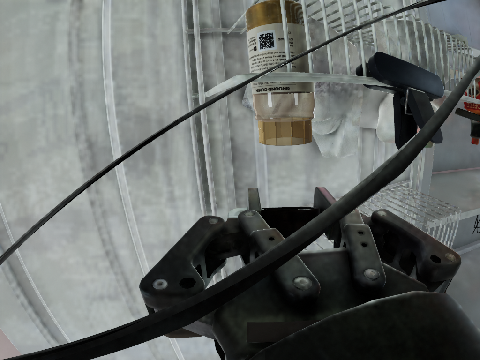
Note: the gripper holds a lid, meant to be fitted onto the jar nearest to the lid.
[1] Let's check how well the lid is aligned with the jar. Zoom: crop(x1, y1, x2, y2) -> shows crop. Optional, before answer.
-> crop(190, 120, 370, 300)
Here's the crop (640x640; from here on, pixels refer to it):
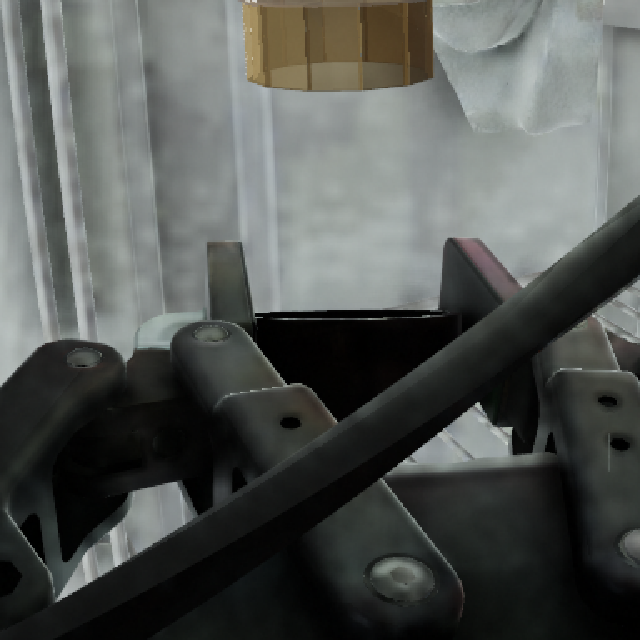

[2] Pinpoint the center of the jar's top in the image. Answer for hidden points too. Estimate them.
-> (341, 75)

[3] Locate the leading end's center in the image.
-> (347, 314)

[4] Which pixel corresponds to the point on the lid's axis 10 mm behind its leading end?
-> (348, 365)

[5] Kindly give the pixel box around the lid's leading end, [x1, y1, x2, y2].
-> [235, 309, 460, 319]

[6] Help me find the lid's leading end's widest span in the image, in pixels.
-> 225

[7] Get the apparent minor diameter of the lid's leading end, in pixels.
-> 10

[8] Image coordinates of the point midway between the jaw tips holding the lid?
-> (341, 281)

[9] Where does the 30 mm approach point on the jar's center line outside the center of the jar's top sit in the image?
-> (345, 214)

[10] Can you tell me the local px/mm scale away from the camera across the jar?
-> 0.8

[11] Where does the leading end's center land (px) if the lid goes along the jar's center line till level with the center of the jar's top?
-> (343, 94)

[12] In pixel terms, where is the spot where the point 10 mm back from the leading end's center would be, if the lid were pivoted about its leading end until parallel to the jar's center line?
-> (347, 359)

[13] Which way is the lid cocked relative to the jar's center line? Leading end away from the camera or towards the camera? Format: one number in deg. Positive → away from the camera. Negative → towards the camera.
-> 22

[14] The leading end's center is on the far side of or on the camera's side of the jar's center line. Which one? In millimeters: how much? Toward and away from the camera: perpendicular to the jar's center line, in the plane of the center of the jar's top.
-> 22 mm to the camera's side

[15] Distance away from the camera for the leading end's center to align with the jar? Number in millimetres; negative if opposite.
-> 22
